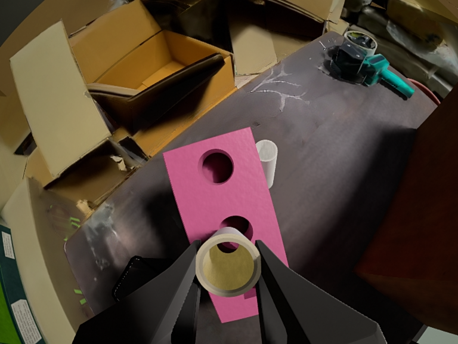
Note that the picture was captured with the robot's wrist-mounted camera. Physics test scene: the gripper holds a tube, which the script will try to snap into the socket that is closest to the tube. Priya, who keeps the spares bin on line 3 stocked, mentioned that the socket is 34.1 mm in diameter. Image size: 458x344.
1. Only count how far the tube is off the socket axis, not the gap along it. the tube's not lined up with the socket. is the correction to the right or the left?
to the right

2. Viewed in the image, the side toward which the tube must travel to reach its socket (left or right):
Right

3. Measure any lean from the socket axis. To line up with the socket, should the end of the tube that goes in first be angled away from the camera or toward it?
toward

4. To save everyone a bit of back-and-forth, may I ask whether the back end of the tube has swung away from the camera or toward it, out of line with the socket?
Toward

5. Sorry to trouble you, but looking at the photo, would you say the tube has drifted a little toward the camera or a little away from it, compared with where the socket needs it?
away

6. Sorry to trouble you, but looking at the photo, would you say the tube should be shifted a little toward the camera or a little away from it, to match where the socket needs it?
toward
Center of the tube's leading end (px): (227,242)
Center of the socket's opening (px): (235,232)
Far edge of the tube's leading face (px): (229,256)
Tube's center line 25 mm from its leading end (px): (228,244)
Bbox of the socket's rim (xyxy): [217, 215, 253, 249]
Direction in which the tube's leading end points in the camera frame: [-0.01, 0.23, 0.97]
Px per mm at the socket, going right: 1.0
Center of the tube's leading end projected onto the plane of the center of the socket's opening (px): (227,240)
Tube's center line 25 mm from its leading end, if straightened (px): (228,251)
